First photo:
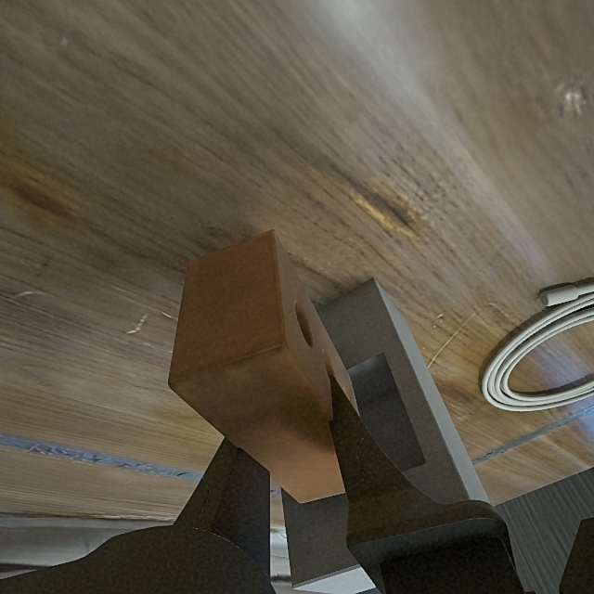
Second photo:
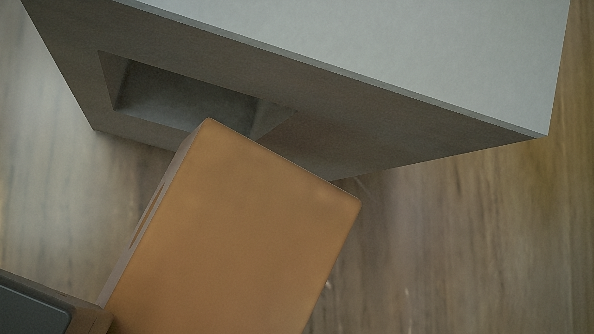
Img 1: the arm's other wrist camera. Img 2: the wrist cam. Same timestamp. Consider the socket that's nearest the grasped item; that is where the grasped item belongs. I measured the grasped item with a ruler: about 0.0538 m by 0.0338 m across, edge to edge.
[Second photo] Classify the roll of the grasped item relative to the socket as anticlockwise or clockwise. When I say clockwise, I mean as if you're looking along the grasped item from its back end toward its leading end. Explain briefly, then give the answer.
Across its leading end, its midline runs from (192,129) to (320,198)
Matched to the socket, that would run from (192,129) to (321,198)
So it's rolled about 2° clockwise
Answer: clockwise
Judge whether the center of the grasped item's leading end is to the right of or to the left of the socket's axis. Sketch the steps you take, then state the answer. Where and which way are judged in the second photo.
Leading end at (258,165), socket at (189,110)
Gap along the axis ≈ 8.8 mm
Pushed straight in, it lands at (267,128)
Its miss has a component of 80.1 px to the right
Scale that way ≈ 4.34 px/mm
Offset = 80.1 / 4.34 = 18.5 mm
Answer: right
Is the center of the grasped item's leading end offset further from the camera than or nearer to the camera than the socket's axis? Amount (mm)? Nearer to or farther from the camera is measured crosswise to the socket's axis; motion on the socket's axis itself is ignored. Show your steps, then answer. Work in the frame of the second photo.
The second photo: leading end at (258,165), socket at (189,110)
The first photo: leading end at (327,435), socket at (366,417)
Let g be the gap along the axis, d the offset away from the second photo's camera, and s the offset to the right in the second photo
s ≈ 18.5 mm
In the second photo it looks 7.7 mm out along the axis: 0.98 g + 0.2 d - 0.01 s = 7.7
In the first photo it looks 9.1 mm out along the axis: 0.52 g + 0.76 d + 0.38 s = 9.1
Solving: g = 8.7 mm, d = -3.2 mm
Answer: nearer, 3.2 mm
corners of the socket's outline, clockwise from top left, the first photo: (321,382), (383,351), (426,462), (346,493)
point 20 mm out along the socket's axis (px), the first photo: (347,401)
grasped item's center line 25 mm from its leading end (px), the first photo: (309,410)
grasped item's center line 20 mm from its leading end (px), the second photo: (218,244)
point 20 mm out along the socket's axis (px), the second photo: (167,193)
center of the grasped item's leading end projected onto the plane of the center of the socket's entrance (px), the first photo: (336,441)
